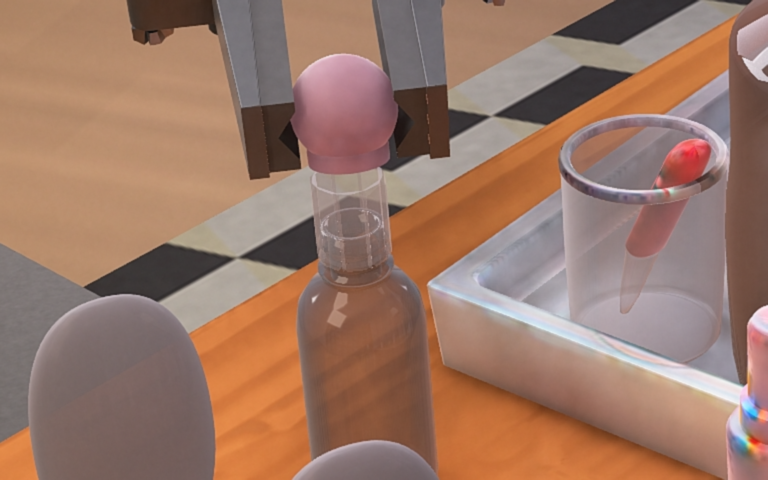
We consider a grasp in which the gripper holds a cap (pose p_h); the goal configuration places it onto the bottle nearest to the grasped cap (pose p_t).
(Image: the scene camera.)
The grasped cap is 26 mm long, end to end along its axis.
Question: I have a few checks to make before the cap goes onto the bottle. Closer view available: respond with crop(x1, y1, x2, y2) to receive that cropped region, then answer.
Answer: crop(260, 40, 450, 230)
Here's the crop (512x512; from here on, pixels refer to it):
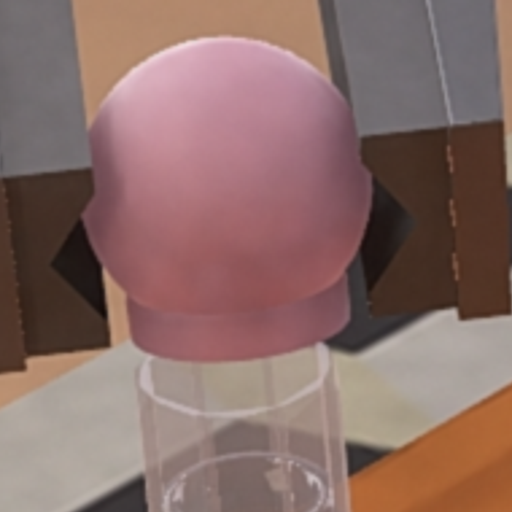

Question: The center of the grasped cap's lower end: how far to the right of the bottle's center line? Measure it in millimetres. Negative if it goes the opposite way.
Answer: 1

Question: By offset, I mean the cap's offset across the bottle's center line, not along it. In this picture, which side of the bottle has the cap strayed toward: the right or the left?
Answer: It has strayed toward the right.

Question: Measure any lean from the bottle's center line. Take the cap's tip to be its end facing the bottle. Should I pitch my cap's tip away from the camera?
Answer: Yes.

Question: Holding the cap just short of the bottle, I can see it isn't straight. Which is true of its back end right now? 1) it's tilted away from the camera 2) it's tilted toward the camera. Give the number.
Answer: 1

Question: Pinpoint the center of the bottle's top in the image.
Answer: (235, 368)

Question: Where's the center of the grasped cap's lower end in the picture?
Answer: (240, 326)

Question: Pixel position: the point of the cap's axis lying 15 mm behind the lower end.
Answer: (222, 162)

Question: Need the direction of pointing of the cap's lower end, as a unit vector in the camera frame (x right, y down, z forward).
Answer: [0.10, 0.93, 0.36]

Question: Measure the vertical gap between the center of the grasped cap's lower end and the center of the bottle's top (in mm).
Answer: 4

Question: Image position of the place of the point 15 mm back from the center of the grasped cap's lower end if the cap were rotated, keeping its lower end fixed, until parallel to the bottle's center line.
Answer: (225, 174)

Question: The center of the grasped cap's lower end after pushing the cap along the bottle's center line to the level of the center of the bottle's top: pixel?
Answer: (244, 367)

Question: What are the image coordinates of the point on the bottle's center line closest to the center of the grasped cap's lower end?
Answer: (231, 328)
